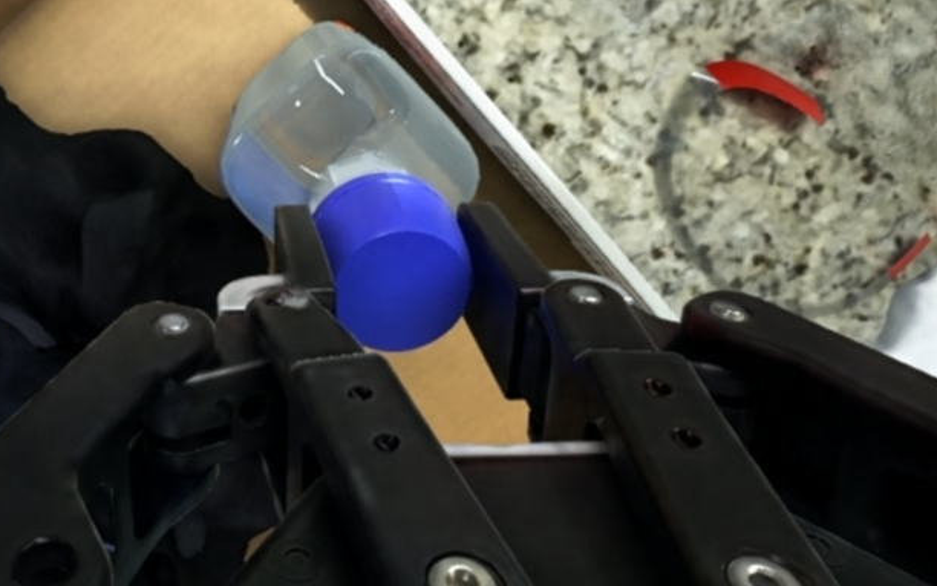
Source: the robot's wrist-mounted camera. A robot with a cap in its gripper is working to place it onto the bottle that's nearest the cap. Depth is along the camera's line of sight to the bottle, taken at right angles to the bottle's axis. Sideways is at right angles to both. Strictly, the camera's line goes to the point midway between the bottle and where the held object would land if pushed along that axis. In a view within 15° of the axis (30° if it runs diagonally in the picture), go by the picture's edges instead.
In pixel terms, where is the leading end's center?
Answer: (378, 241)

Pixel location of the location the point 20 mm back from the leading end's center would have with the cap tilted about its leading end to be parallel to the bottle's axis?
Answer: (393, 273)

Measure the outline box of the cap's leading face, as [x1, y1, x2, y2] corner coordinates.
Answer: [303, 170, 454, 307]

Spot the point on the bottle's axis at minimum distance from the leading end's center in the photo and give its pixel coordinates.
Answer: (380, 242)

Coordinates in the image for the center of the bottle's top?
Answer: (372, 223)

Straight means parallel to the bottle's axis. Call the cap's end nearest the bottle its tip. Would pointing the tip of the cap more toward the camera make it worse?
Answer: Yes

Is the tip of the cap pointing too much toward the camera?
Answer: Yes

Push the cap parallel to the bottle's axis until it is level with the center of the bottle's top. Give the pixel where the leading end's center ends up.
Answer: (370, 222)
